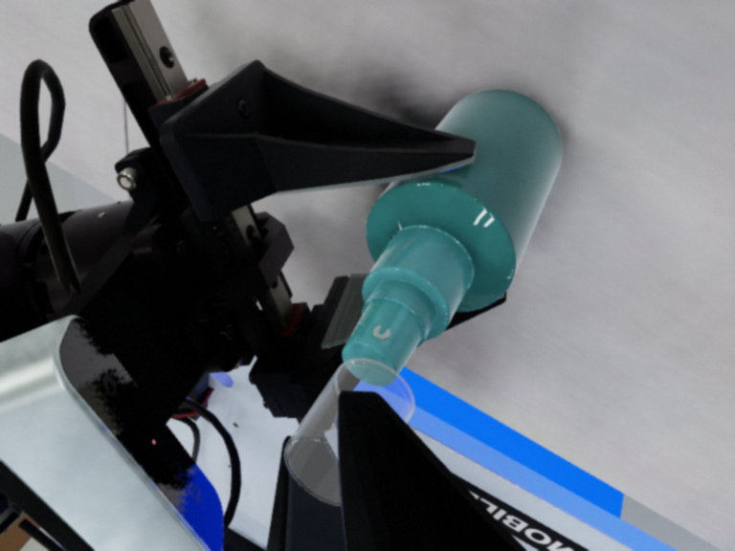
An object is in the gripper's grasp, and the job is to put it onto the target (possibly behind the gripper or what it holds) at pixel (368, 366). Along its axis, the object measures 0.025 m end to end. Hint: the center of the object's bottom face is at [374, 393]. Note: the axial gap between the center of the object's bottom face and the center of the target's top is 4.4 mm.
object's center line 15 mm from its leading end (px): [345, 438]
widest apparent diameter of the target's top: 61 px
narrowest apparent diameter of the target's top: 35 px
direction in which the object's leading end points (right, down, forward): [0.41, -0.49, 0.77]
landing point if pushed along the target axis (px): [381, 379]
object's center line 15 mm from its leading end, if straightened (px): [345, 444]
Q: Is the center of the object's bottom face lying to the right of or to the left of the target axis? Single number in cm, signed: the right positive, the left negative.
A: +0.44
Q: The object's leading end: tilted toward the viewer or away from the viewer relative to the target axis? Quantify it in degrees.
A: 8° away
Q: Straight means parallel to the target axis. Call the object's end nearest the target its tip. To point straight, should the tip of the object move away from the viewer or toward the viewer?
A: toward
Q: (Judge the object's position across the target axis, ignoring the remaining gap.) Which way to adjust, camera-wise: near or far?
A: Near.
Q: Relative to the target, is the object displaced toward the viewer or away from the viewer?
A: Away from the viewer
